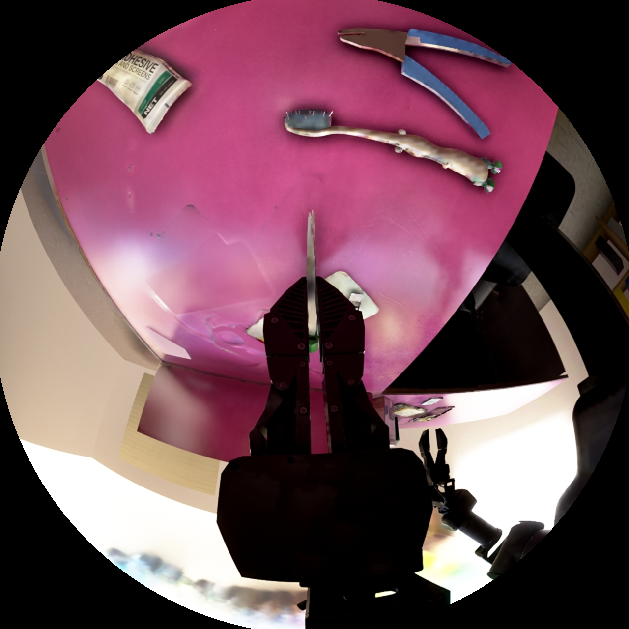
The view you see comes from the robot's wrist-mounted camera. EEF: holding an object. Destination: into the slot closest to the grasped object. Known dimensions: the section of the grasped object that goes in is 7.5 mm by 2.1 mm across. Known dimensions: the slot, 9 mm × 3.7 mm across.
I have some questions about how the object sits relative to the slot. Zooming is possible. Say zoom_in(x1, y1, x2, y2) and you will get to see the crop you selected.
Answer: zoom_in(270, 280, 370, 380)
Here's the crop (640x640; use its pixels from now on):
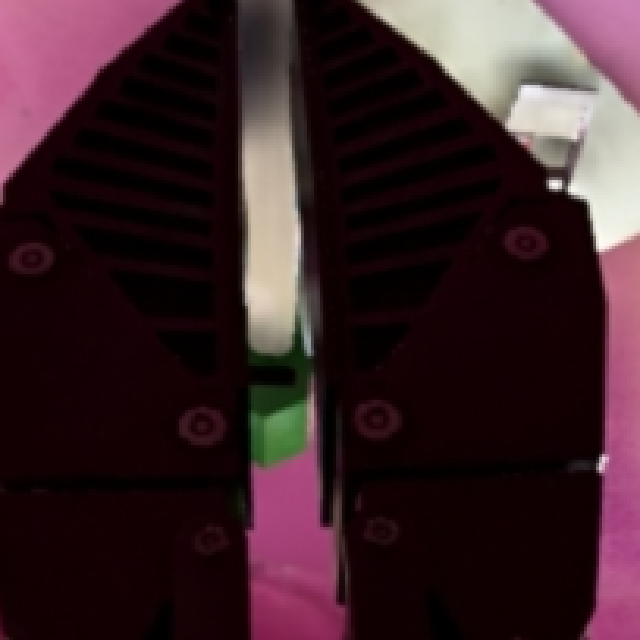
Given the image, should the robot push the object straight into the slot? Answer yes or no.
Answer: No. Turn the object 4° counterclockwise, as seen from its rear end. Shift the object 0.6 mm left and 4.1 mm toward the camera. Then push it straight in.
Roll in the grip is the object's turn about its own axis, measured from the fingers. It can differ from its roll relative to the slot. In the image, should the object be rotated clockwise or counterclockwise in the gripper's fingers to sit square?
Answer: counterclockwise
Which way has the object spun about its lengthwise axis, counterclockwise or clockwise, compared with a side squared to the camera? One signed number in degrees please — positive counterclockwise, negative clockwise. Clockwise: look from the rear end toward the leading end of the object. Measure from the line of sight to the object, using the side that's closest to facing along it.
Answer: -8
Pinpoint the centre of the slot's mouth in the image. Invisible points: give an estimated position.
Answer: [267, 375]
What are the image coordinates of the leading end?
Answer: [270, 349]
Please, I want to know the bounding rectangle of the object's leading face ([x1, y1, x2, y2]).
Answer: [252, 343, 289, 356]
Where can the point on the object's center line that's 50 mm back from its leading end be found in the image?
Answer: [269, 145]
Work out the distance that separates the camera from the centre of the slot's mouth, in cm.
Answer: 23.5 cm
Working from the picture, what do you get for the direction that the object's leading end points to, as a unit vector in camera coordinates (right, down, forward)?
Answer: [-0.01, 0.64, 0.77]
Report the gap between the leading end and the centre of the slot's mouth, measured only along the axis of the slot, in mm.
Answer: 1.5 mm
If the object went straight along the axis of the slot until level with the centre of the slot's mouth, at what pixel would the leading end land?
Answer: [270, 354]
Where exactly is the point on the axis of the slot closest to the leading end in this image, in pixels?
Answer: [267, 370]
